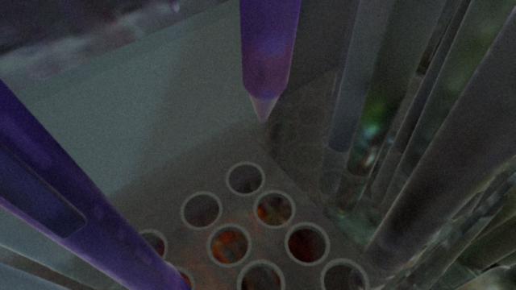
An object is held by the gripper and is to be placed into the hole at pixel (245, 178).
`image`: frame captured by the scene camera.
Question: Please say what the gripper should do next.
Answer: Tilt the object's top 3 degrees left and 3 degrees to the far side, pivoting on its lower end. Move the object 0.62 cm left. Then slide it straight in.
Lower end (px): (262, 122)
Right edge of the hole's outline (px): (262, 177)
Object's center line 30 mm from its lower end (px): (268, 29)
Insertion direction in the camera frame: [0.03, 0.59, 0.81]
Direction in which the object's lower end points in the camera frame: [-0.03, 0.54, 0.84]
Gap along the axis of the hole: 3.09 cm
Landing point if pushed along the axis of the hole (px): (263, 180)
